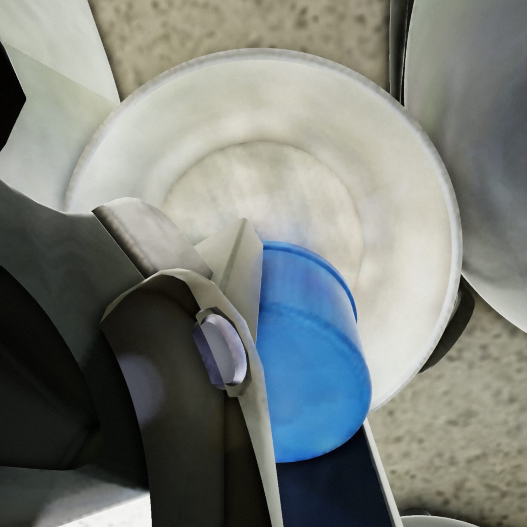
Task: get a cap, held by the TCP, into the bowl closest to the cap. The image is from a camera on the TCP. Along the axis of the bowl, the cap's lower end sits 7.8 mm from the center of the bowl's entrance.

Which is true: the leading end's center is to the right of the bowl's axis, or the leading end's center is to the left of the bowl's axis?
right

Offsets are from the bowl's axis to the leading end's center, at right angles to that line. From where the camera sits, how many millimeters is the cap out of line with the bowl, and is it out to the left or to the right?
4.8 mm, to the right

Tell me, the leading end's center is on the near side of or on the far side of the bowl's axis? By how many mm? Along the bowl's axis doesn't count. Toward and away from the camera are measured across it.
far side, 9.5 mm

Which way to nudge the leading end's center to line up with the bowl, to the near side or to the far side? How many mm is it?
near side, 9.5 mm

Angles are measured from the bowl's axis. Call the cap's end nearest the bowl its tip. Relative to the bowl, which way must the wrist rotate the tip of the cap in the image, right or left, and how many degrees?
Left, 4 degrees

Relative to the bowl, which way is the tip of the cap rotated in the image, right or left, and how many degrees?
Right, 4 degrees

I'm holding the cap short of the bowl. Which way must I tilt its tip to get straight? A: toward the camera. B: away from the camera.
B

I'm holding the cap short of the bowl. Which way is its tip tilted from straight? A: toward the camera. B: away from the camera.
A
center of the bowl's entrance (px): (253, 273)
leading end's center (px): (269, 315)
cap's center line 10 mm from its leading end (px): (266, 340)
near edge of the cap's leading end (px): (272, 238)
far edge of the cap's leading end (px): (267, 377)
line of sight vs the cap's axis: 34 degrees
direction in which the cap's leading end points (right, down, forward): [0.14, -0.43, 0.89]
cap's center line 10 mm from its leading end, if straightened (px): (270, 331)
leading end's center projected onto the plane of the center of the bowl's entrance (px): (269, 306)
